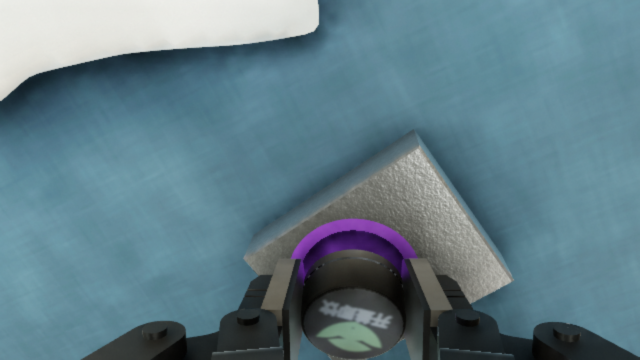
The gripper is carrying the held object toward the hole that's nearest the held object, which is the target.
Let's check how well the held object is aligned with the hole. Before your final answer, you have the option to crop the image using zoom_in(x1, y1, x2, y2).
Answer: zoom_in(190, 140, 410, 360)
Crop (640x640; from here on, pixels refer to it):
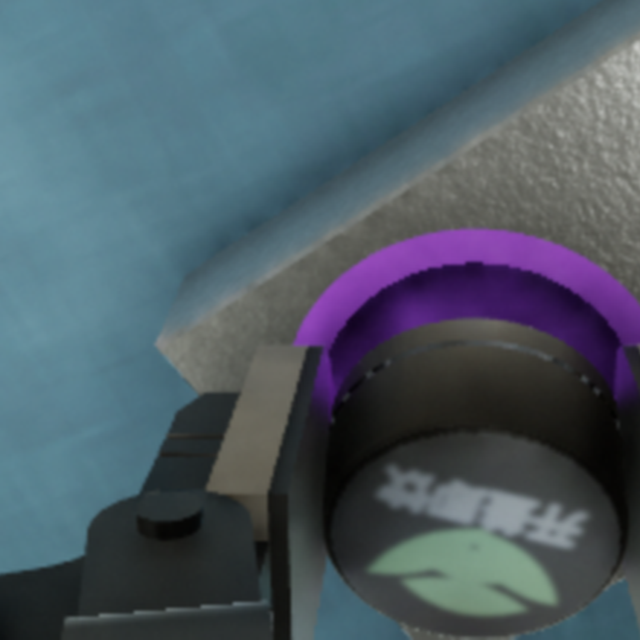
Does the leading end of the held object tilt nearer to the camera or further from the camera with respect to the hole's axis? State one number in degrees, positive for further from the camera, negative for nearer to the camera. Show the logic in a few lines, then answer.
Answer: Leading end at (474, 430)
10 mm back along its center line: (474, 501)
If it were straight, that would be at (473, 487)
The difference has a component of 14.3 px further from the camera
At about 8.56 px/mm, that's 14.3 / 8.56 = 1.7 mm
Its back end leans asin(1.7 / 10) = 10° that way, so its leading end points nearer to the camera
Answer: -10
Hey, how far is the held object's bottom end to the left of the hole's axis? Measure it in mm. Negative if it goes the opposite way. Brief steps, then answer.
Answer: Leading end at (474, 430), hole at (477, 404)
Gap along the axis ≈ 5.1 mm
Pushed straight in, it lands at (475, 404)
Its miss has a component of 2.0 px to the left
Scale that way ≈ 9.36 px/mm
Offset = 2.0 / 9.36 = 0.2 mm
Answer: 0.2
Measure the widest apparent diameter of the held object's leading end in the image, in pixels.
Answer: 289
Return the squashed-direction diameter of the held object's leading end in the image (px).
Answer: 215
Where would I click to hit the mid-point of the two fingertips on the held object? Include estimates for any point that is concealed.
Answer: (472, 460)
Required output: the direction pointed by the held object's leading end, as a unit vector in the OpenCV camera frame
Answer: [0.06, -0.52, 0.86]
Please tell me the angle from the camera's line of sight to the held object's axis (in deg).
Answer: 43
